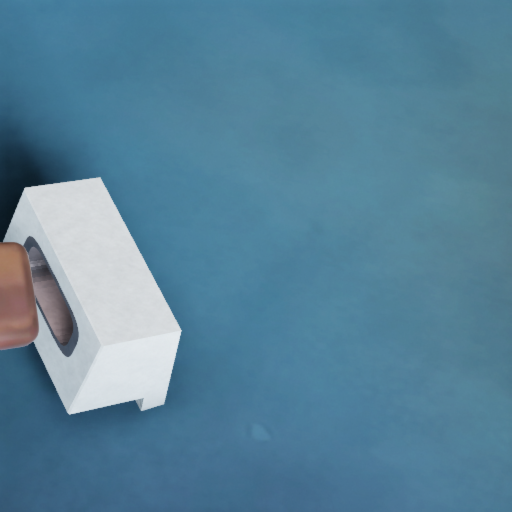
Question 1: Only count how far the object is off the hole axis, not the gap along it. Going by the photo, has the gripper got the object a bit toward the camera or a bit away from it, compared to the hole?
A bit toward the camera, 11.0 mm.
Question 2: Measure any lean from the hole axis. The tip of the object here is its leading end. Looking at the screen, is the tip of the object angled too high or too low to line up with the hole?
Too low
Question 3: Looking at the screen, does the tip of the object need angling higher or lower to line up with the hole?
Higher
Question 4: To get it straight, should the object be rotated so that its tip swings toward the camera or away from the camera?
Away from the camera
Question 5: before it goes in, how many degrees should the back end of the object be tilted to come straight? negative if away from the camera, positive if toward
+8°
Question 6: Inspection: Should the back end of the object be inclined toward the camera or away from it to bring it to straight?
The back end should be inclined 8° toward the camera.
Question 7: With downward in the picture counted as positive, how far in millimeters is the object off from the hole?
-2.0 mm
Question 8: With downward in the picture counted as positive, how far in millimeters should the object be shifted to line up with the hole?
+2.0 mm
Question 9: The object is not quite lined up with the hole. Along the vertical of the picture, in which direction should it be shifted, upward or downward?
Downward
